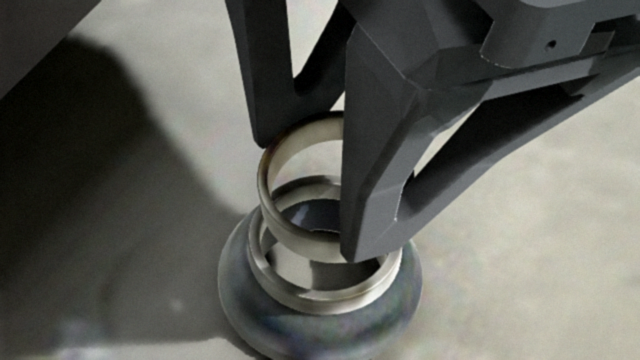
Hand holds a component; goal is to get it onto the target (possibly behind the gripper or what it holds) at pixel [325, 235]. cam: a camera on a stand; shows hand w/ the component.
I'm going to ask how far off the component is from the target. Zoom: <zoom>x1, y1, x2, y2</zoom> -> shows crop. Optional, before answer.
<zoom>120, 10, 470, 360</zoom>
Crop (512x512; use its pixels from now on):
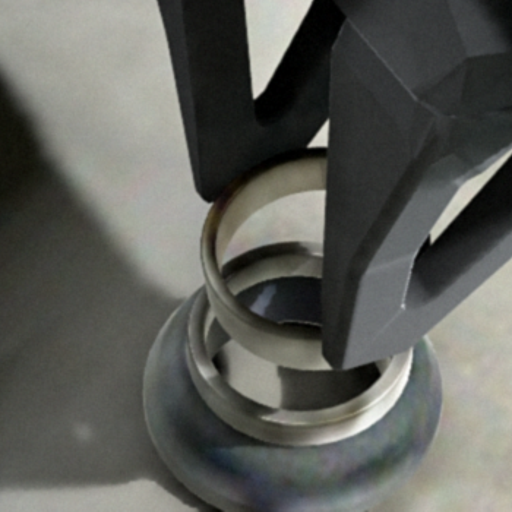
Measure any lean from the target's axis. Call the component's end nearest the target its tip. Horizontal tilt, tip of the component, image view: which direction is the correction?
Left
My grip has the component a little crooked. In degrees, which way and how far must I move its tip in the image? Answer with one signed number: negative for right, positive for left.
5°
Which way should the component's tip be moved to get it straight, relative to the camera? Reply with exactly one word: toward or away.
toward
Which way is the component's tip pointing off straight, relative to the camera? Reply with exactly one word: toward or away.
away
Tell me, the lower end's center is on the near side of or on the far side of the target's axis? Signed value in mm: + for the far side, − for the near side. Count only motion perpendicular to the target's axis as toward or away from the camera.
1
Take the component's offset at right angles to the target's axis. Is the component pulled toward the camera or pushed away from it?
pushed
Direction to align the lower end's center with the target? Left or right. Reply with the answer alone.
left
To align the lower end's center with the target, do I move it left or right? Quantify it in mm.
2 mm left
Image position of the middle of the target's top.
[300, 330]
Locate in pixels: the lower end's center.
[319, 272]
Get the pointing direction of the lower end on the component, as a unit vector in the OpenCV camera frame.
[0.07, 0.54, 0.84]
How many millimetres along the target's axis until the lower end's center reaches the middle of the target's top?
13 mm
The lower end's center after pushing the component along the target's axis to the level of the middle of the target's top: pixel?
[316, 323]
